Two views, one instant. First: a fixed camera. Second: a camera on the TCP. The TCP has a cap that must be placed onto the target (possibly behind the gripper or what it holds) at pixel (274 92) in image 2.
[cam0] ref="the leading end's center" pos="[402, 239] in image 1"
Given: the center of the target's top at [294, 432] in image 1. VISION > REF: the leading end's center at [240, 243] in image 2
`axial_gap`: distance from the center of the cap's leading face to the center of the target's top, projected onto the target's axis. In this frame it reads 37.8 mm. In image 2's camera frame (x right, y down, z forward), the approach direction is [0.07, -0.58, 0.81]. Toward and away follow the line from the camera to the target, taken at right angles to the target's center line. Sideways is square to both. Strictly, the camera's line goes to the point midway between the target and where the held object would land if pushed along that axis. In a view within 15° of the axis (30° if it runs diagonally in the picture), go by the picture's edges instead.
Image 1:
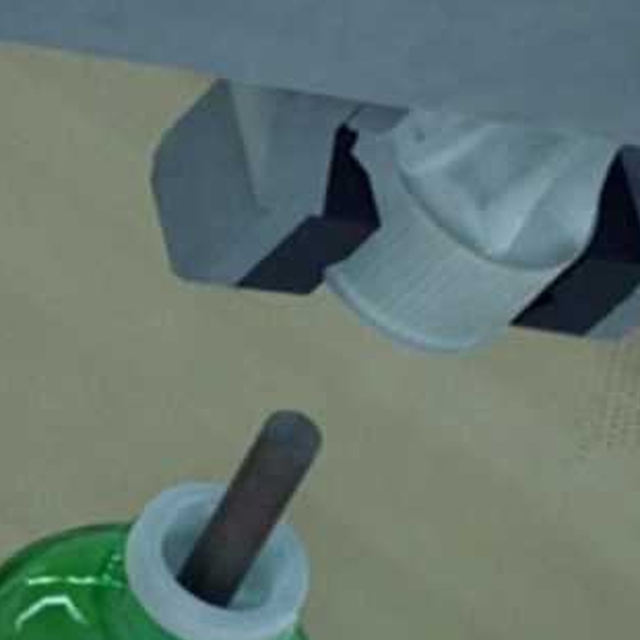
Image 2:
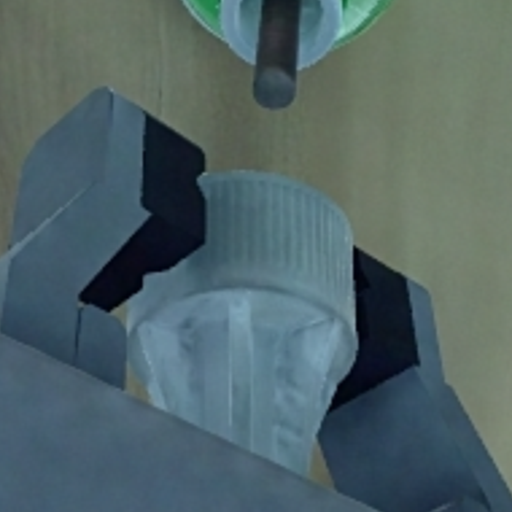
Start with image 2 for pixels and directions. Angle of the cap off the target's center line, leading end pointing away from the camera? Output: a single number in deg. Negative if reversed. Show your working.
Leading end at [240, 243]
20 mm back along its center line: [241, 374]
If it were straight, that would be at [228, 350]
The difference has a component of 25.7 px away from the camera
At about 6.26 px/mm, that's 25.7 / 6.26 = 4.1 mm
Its tail end leans asin(4.1 / 20) = 12° that way, so its leading end points toward the camera
=> -12
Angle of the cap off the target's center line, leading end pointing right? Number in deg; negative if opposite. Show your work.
Leading end at [240, 243]
20 mm back along its center line: [241, 374]
If it were straight, that would be at [228, 350]
The difference has a component of 15.6 px right
At about 8.62 px/mm, that's 15.6 / 8.62 = 1.8 mm
Its tail end leans asin(1.8 / 20) = 5° that way, so its leading end points left
=> -5
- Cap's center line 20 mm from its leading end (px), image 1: [507, 142]
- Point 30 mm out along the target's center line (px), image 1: [388, 270]
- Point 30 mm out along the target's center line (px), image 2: [263, 207]
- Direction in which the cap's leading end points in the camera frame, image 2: [-0.01, -0.74, 0.67]
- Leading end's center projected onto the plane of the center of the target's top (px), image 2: [257, 91]
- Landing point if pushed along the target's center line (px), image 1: [283, 446]
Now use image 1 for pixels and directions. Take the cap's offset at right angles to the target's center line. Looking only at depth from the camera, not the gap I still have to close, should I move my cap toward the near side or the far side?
Toward the far side.
